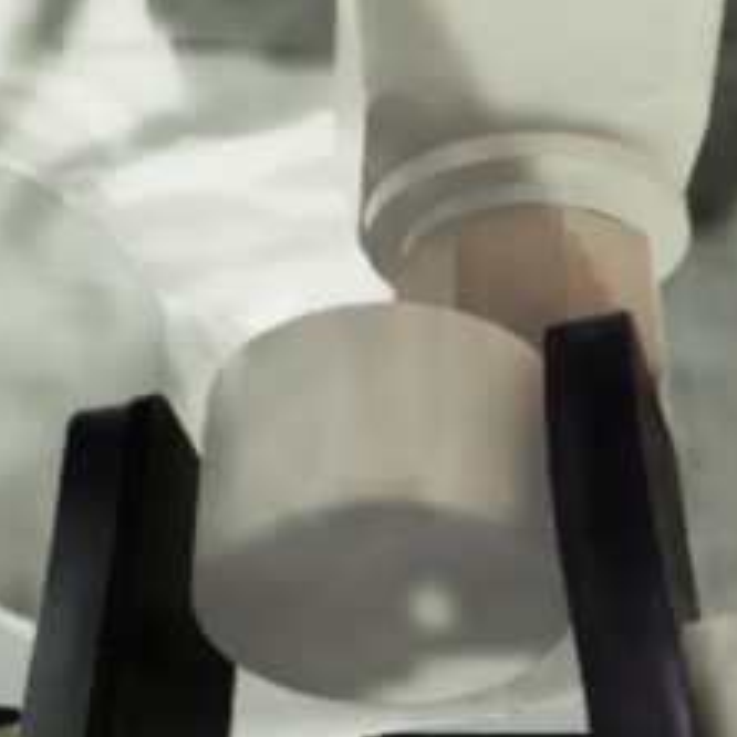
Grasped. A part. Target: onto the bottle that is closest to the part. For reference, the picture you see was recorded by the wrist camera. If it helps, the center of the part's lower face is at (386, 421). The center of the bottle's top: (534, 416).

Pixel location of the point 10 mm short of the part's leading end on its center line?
(386, 523)
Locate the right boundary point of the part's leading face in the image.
(568, 417)
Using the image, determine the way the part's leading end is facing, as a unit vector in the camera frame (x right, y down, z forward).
[0.00, -0.69, 0.72]
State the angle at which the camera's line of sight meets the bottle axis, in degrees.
65
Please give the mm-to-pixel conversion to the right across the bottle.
11.4
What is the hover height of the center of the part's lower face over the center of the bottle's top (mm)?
4
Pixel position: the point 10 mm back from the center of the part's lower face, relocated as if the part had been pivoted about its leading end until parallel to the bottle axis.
(386, 536)
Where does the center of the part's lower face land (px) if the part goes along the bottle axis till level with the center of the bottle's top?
(386, 378)
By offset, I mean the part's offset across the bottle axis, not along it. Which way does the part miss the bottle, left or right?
left
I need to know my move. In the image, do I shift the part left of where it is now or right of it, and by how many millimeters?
Right of it, 13 mm
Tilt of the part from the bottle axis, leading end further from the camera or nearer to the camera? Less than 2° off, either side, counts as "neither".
Further
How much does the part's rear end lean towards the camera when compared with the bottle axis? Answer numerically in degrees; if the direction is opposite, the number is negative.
12
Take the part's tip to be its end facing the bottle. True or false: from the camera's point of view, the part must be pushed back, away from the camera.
True
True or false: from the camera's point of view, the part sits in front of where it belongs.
True
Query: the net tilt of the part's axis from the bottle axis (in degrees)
12
